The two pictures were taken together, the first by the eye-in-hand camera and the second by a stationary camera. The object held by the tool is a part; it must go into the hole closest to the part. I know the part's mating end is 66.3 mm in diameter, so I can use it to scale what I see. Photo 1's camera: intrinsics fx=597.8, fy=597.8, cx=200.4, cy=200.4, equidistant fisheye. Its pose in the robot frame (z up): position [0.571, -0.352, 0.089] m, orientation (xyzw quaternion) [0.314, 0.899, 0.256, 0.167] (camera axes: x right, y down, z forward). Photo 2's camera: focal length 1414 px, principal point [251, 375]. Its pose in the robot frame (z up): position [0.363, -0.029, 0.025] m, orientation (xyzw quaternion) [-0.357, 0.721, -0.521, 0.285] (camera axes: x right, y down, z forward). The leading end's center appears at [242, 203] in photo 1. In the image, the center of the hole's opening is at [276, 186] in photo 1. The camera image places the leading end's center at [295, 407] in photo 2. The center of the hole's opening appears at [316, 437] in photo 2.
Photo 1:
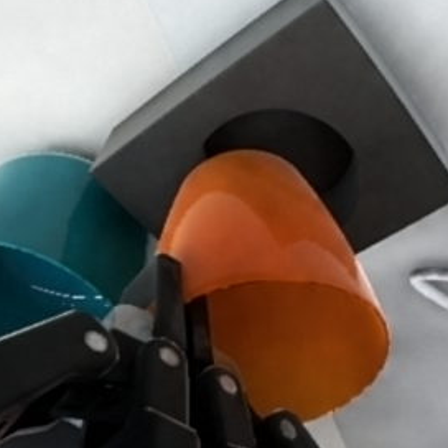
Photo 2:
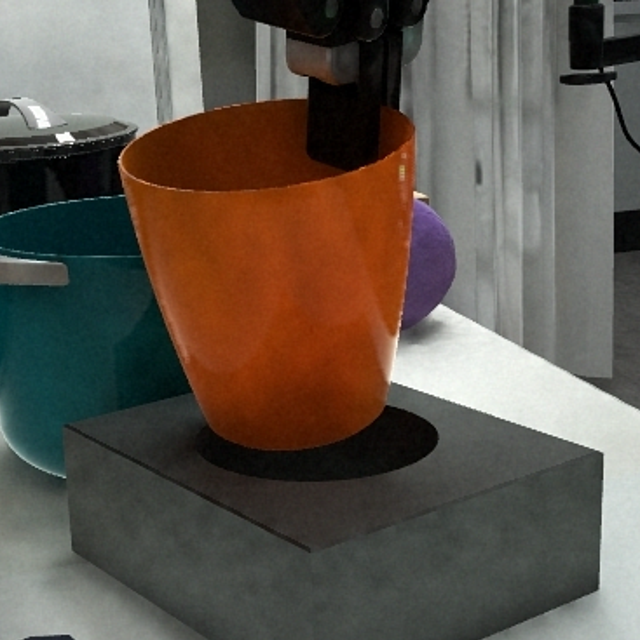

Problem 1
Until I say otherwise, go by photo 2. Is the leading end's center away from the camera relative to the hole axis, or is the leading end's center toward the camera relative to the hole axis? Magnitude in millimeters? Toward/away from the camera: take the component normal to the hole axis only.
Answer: 13 mm away
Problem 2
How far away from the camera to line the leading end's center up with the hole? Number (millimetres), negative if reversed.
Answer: -13
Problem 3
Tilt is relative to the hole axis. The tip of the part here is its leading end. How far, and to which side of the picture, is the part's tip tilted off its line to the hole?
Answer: 4.3° to the right
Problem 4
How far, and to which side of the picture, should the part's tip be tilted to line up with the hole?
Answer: 4.3° to the left
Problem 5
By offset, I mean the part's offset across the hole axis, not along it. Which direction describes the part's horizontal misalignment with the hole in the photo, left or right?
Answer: Left
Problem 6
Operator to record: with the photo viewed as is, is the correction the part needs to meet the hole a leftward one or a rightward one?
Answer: Rightward
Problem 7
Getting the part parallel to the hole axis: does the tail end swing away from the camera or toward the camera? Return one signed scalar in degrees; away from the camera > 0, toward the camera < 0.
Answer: 9.6
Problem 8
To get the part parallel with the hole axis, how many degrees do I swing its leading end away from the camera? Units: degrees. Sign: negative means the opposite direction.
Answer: -9.6
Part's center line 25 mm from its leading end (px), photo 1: [248, 246]
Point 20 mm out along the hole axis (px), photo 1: [274, 216]
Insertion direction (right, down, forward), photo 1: [0.14, -0.57, 0.81]
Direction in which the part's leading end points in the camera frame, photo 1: [-0.03, -0.62, 0.78]
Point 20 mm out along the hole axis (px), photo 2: [314, 367]
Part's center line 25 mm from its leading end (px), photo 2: [286, 327]
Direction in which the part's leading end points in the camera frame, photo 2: [0.12, 0.89, 0.45]
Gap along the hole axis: 4 mm
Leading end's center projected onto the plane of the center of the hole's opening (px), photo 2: [296, 422]
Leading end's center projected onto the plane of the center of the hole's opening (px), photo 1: [243, 196]
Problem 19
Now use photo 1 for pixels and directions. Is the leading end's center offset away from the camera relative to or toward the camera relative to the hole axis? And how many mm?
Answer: 7 mm away
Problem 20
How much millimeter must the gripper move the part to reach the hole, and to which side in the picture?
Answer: 12 mm to the right
